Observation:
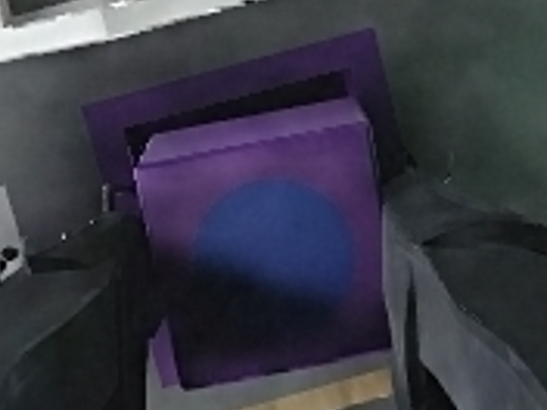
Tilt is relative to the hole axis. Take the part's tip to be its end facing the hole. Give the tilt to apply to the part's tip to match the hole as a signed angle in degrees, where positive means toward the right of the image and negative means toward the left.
-6°
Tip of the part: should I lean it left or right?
Left.
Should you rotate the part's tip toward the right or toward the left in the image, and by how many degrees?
Toward the left, 6°
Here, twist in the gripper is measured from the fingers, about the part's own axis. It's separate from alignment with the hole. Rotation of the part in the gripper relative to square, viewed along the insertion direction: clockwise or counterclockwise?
Counterclockwise
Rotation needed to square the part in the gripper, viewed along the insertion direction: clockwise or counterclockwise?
Clockwise
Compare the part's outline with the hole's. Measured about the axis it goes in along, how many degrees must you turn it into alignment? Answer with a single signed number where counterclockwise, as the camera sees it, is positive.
+3 degrees
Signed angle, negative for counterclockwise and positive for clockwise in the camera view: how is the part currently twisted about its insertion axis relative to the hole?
3°
